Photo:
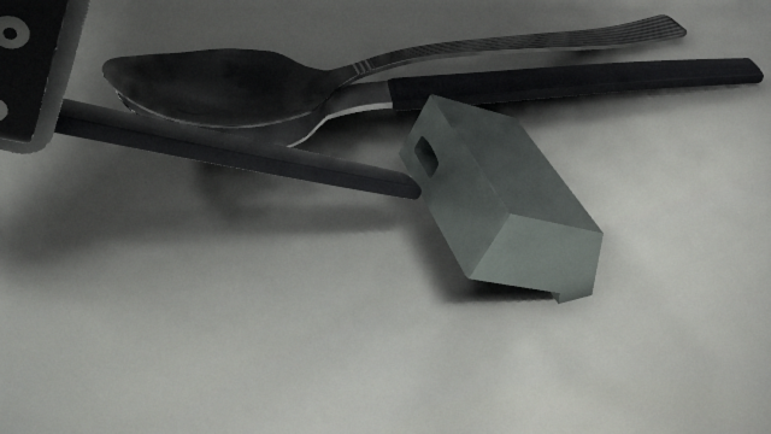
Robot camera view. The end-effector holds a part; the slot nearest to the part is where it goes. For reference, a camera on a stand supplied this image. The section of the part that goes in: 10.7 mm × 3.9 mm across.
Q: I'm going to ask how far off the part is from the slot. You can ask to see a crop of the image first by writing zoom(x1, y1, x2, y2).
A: zoom(300, 120, 480, 300)
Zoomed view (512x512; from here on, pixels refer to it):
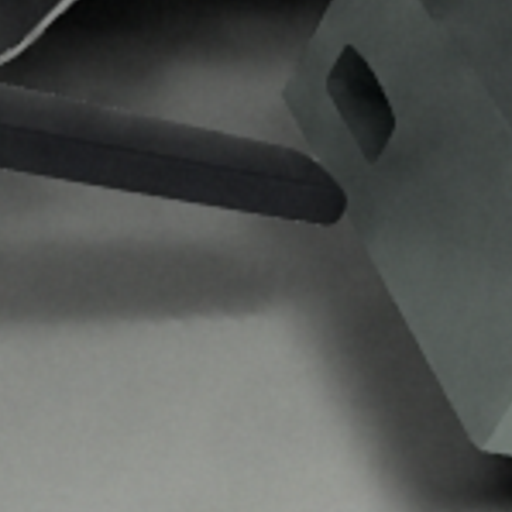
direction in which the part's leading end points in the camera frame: [0.85, 0.16, 0.50]
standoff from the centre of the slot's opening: 0.9 mm
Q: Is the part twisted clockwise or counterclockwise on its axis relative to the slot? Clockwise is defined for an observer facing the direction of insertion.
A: counterclockwise
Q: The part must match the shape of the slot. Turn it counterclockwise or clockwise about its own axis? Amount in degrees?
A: 14 degrees clockwise
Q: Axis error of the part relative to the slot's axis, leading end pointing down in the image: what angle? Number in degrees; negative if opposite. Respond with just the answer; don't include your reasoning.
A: 0
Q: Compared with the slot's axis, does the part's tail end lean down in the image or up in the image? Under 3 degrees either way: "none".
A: none
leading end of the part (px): (326, 188)
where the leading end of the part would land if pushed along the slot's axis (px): (335, 190)
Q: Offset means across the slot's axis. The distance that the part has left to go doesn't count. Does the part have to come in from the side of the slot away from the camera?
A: Yes
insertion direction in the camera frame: [0.85, 0.16, 0.50]
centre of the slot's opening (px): (361, 100)
